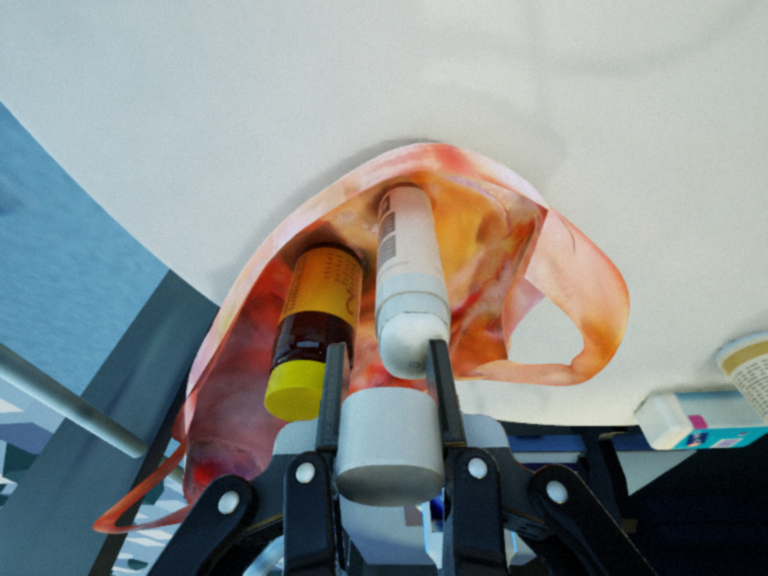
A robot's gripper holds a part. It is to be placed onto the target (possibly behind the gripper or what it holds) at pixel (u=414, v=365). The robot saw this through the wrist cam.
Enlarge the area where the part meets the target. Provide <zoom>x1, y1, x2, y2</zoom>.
<zoom>250, 280, 490, 520</zoom>
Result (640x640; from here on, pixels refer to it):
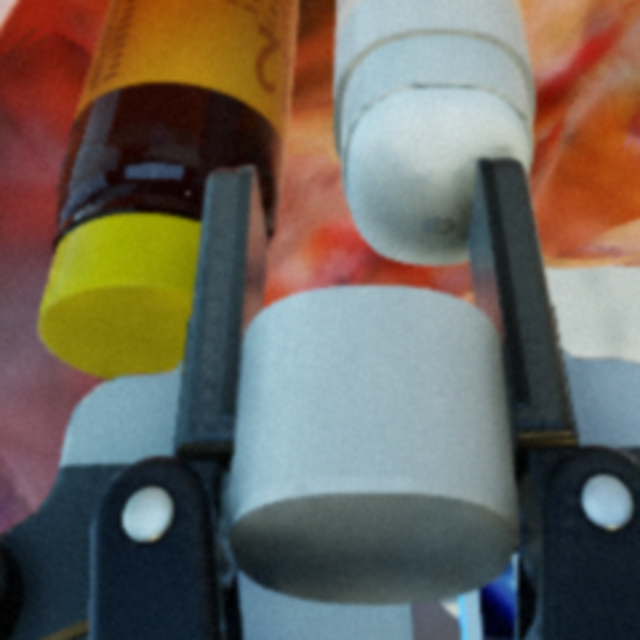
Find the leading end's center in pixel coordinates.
[371, 371]
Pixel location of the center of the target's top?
[439, 229]
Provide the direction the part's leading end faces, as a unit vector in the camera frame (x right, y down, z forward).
[0.00, -0.71, 0.70]
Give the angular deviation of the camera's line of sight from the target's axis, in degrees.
57 deg
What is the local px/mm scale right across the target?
7.0
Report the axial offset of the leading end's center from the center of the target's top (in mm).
22.1 mm
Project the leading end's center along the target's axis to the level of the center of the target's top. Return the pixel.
[371, 220]
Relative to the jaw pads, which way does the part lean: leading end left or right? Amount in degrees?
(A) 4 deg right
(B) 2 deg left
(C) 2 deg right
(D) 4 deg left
C
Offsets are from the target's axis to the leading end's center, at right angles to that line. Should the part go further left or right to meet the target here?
right
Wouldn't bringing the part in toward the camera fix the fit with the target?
No
